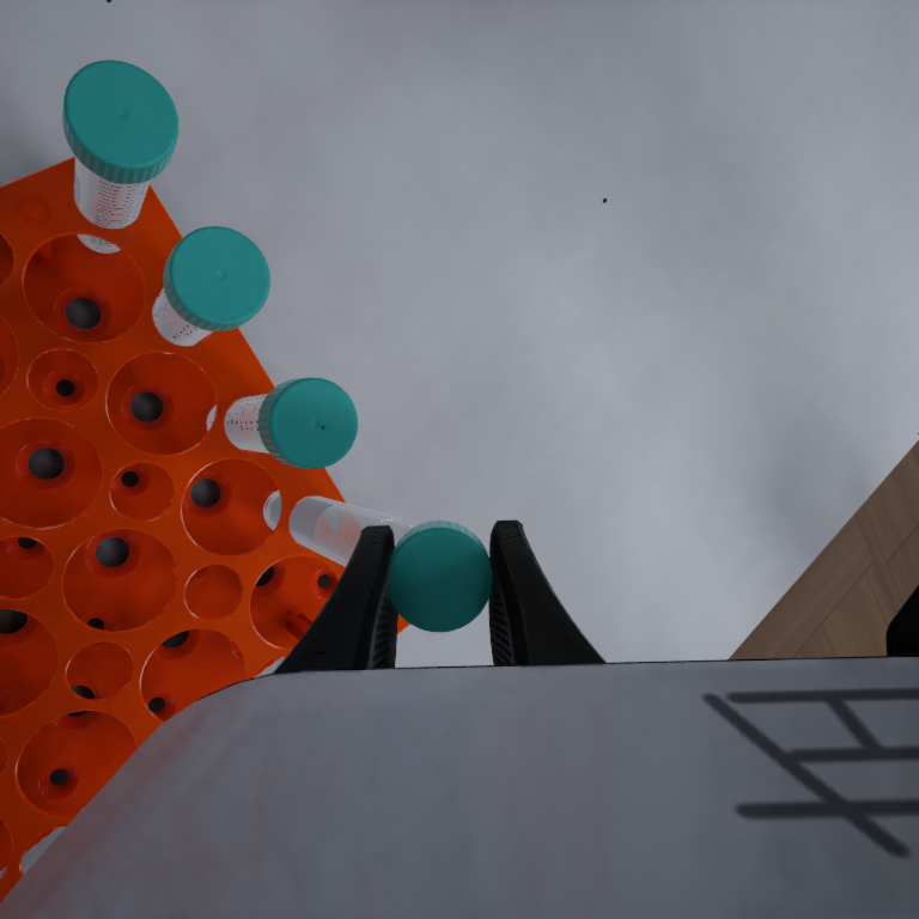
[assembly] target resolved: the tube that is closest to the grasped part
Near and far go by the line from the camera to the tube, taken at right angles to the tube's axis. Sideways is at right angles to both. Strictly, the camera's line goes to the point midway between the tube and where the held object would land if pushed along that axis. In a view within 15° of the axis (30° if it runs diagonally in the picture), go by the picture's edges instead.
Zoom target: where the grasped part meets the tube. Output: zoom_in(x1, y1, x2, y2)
zoom_in(330, 450, 520, 640)
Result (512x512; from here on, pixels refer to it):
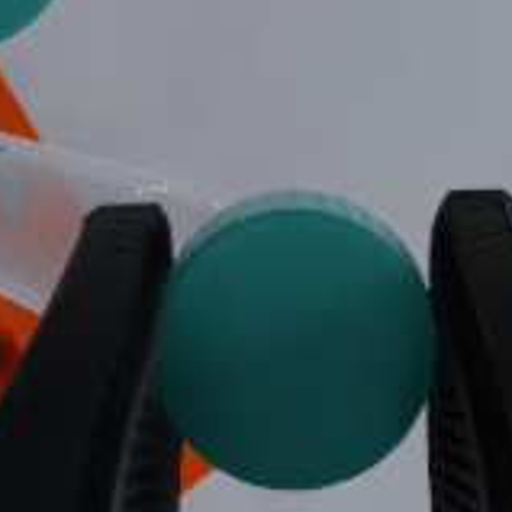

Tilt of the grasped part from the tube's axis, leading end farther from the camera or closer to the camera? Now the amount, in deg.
farther, 25.2°

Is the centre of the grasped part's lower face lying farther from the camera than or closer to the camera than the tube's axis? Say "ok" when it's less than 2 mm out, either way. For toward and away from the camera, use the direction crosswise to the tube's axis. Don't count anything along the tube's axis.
ok

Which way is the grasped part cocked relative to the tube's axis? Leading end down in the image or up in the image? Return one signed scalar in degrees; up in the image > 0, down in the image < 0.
9.7

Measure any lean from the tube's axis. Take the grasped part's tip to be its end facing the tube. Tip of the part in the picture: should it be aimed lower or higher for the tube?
lower

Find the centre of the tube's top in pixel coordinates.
(161, 271)

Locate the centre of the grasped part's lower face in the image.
(294, 325)

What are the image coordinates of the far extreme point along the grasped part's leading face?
(417, 386)

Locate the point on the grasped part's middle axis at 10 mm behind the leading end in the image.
(294, 350)

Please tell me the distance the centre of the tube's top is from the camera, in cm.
17.9 cm

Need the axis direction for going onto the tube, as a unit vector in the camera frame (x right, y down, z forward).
[-0.47, -0.05, 0.88]

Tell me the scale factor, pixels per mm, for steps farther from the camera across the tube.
10.0

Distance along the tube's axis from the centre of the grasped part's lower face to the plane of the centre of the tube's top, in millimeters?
27.3 mm

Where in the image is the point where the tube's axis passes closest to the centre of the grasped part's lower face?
(296, 325)
